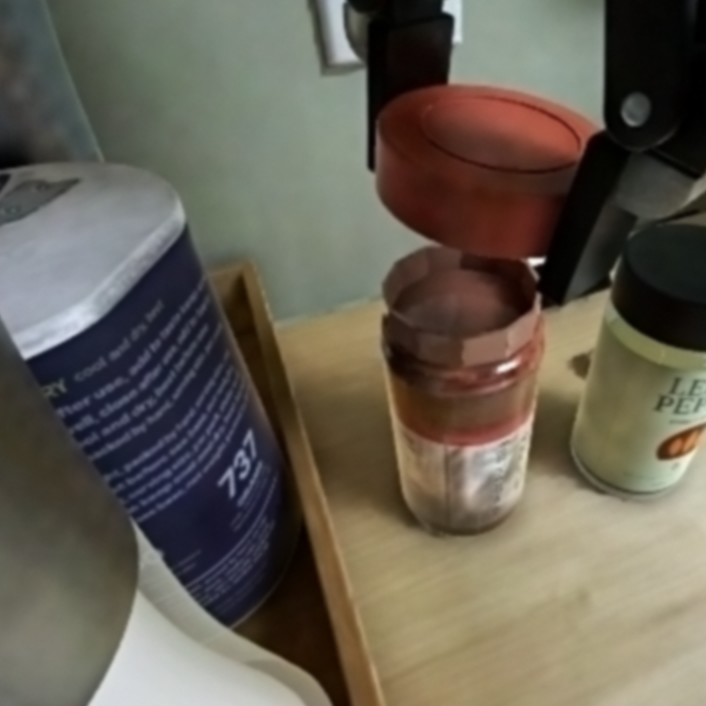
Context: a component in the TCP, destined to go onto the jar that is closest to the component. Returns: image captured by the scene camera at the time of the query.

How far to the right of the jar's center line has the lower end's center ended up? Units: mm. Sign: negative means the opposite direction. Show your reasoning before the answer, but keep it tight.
Lower end at (488, 190), jar at (461, 284)
Gap along the axis ≈ 35.3 mm
Pushed straight on, it lands at (482, 303)
Its miss has a component of 21.6 px right
Scale that way ≈ 3.37 px/mm
Offset = 21.6 / 3.37 = 6.4 mm
Final answer: 6.4
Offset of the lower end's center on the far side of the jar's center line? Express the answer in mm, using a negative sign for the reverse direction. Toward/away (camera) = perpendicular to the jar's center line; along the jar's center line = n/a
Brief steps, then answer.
Lower end at (488, 190), jar at (461, 284)
Gap along the axis ≈ 35.3 mm
Pushed straight on, it lands at (482, 303)
Its miss has a component of 18.6 px to the near side
Scale that way ≈ 2.07 px/mm
Offset = 18.6 / 2.07 = 9.0 mm
Final answer: -9.0
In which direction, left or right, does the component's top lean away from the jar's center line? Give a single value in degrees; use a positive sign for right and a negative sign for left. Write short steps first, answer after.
Lower end at (488, 190)
10 mm back along its center line: (497, 151)
If it were straight, that would be at (490, 150)
The difference has a component of 6.9 px right
At about 4.38 px/mm, that's 6.9 / 4.38 = 1.6 mm
Its top leans asin(1.6 / 10) = 9° that way, so its lower end points left
Final answer: 9
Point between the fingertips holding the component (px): (478, 230)
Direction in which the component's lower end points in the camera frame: [-0.12, 0.69, 0.71]
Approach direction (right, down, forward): [0.03, 0.73, 0.68]
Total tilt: 9°
